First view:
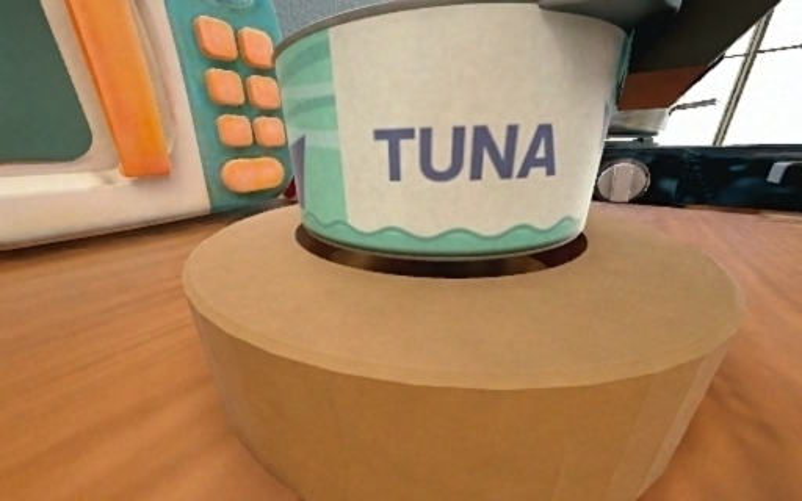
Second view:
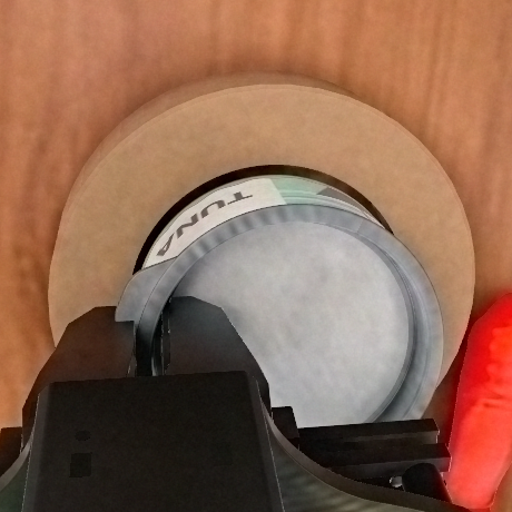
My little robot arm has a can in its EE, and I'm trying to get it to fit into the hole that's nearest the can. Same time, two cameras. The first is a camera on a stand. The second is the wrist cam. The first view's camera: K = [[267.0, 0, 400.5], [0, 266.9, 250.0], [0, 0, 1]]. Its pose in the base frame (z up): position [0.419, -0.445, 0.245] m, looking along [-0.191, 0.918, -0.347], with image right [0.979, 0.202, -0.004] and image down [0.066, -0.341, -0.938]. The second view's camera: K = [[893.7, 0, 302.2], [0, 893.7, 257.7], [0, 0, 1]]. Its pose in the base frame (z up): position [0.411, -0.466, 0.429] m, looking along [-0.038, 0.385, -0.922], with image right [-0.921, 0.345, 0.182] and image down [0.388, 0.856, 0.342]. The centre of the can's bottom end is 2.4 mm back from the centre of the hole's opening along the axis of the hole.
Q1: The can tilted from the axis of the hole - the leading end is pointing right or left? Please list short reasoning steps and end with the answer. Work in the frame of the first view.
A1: Leading end at (434, 212)
30 mm back along its center line: (436, 78)
If it were straight, that would be at (440, 79)
The difference has a component of 3.8 px left
At about 4.57 px/mm, that's 3.8 / 4.57 = 0.8 mm
Its back end leans asin(0.8 / 30) = 2° that way, so its leading end points right
Answer: Right

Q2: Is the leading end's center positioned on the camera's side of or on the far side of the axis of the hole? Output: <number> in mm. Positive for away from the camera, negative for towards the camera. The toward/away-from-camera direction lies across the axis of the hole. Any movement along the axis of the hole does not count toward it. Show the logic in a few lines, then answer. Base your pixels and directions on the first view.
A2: The first view: leading end at (434, 212), hole at (433, 220)
The second view: leading end at (270, 304), hole at (271, 300)
Let g be the gap along the axis, d the offset away from the first view's camera, and s the offset to the right in the first view
s ≈ 0.4 mm
In the first view it looks 2.3 mm out along the axis: 0.97 g + 0.24 d = 2.3
In the second view it looks 0.9 mm out along the axis: 0.41 g + 0.91 d + 0.1 s = 0.9
Solving: g = 2.4 mm, d = -0.1 mm
Answer: -0.1

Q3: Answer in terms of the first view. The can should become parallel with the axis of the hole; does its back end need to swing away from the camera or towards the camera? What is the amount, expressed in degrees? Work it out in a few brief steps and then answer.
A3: If it were straight, the can would be seen about 78° from end-on
It's seen about 76° from end-on
Its back end leans 78 - 76 = 2° towards the camera, so its leading end points away from the camera
Answer: 2° away
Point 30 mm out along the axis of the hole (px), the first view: (438, 91)
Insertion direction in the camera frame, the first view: [0.00, 0.94, 0.35]
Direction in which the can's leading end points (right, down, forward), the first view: [0.04, 0.92, 0.38]
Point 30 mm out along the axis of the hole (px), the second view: (291, 354)
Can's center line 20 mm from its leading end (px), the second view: (284, 335)
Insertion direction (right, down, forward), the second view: [-0.18, -0.34, 0.92]
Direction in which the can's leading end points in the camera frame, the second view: [-0.19, -0.30, 0.94]
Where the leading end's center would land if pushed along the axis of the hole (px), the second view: (269, 300)
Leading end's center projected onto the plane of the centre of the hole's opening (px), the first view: (434, 221)
